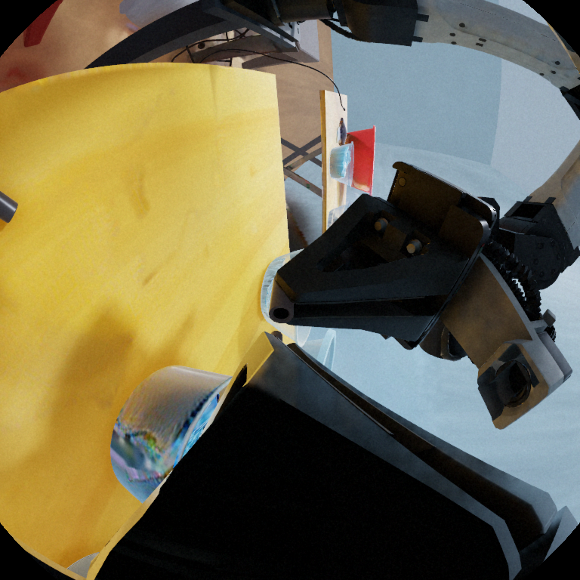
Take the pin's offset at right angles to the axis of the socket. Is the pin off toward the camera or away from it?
away
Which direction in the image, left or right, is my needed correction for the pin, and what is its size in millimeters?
Right, 0.9 mm
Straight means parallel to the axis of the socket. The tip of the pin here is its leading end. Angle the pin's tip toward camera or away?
toward
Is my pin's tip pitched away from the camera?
Yes.
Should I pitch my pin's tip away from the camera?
No.
